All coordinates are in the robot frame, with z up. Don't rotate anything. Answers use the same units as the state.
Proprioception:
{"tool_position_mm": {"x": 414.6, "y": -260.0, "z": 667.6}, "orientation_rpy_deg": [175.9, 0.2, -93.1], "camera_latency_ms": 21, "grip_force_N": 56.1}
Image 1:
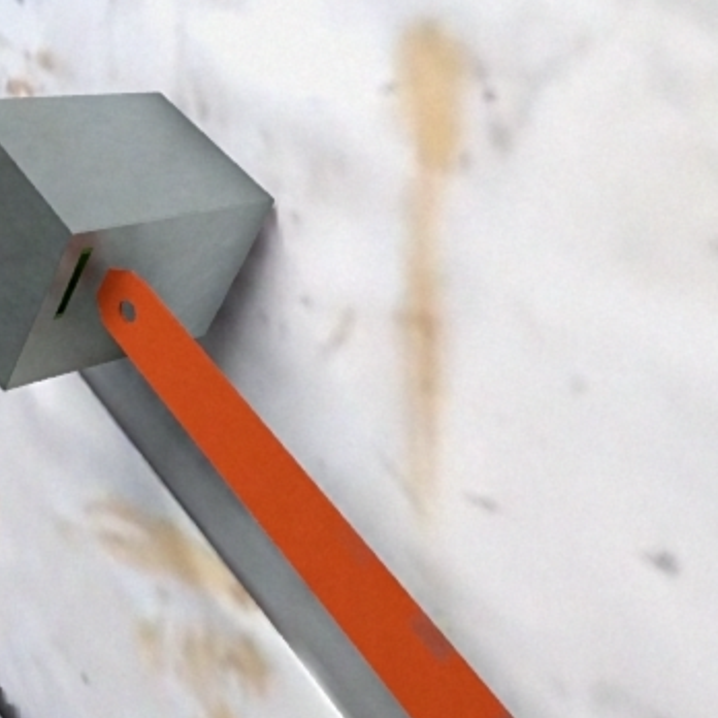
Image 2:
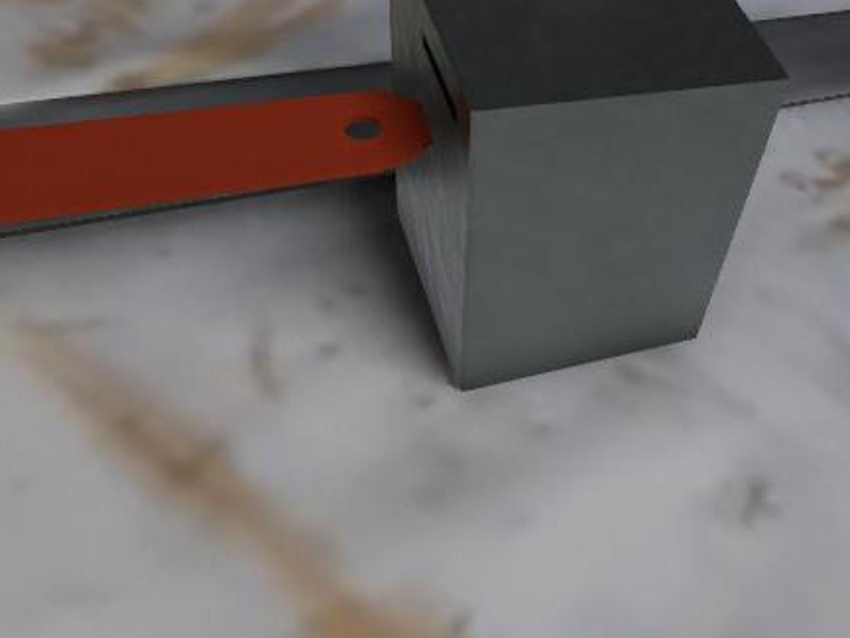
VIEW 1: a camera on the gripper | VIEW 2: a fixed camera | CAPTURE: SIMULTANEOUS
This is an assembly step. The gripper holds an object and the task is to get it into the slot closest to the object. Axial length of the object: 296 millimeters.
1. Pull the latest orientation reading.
[175.9, 0.2, -93.1]
